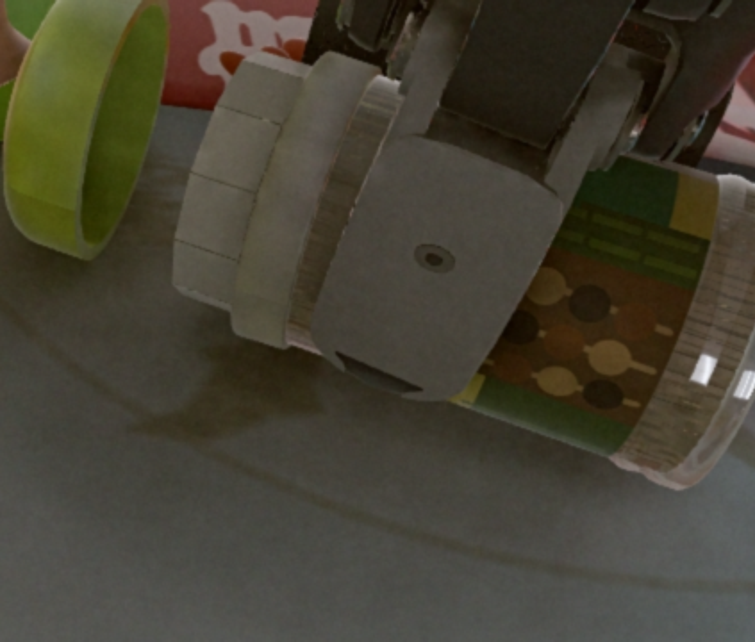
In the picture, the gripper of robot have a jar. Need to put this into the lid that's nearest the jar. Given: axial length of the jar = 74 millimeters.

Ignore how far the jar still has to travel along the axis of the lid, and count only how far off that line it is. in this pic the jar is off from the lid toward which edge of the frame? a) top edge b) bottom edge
b

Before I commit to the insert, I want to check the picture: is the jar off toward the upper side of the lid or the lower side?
It's off toward the lower side in the picture.

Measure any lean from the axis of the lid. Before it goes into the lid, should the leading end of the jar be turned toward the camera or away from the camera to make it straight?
toward

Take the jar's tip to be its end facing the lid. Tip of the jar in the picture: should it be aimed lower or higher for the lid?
lower

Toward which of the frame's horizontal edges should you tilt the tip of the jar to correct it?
Toward the bottom edge

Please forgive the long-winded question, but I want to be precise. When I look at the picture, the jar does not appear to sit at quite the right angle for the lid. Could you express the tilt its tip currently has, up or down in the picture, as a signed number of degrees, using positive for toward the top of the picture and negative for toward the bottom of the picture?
+2°

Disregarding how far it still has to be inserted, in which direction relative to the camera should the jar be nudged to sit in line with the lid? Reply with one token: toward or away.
away

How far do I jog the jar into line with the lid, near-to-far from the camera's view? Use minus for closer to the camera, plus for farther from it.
+9.2 mm

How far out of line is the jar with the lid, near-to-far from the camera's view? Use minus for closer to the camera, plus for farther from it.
-9.2 mm
